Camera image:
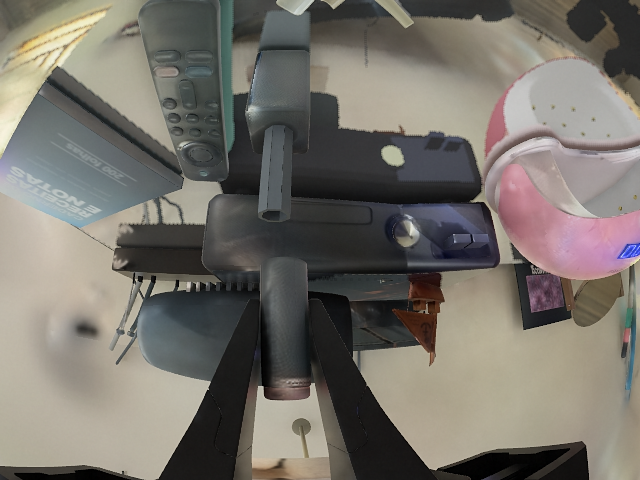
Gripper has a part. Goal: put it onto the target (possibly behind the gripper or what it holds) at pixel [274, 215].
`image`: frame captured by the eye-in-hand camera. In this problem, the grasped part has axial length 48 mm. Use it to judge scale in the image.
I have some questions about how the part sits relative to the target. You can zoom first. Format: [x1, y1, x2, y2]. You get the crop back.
[150, 130, 430, 410]
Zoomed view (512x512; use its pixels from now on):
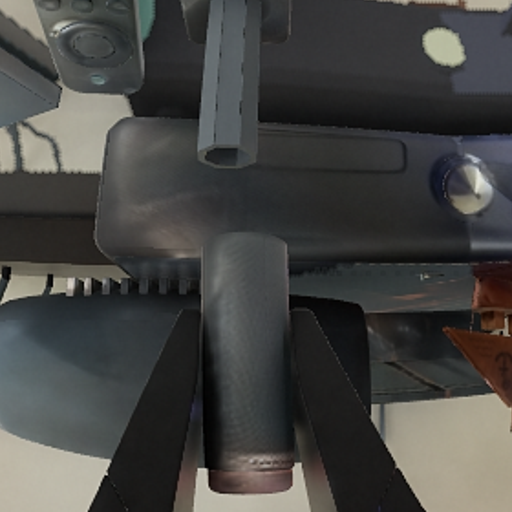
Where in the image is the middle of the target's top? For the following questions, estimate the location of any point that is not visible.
(227, 156)
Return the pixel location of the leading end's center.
(244, 248)
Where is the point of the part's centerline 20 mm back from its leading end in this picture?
(245, 346)
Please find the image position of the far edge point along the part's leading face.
(243, 262)
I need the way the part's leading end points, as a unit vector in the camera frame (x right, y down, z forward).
[-0.06, -0.90, 0.44]
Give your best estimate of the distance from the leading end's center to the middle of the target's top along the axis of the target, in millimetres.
18.4
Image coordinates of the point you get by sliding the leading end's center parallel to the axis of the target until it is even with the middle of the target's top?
(246, 163)
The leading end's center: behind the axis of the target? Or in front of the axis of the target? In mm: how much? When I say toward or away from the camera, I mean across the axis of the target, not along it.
3.3 mm behind
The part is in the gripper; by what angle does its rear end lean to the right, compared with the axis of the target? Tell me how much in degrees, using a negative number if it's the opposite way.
1
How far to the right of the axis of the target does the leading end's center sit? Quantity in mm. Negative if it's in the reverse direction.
4.0
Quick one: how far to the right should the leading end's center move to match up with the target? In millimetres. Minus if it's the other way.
-4.0
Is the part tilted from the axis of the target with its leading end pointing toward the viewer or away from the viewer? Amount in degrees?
8° away
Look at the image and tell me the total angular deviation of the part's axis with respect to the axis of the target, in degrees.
8
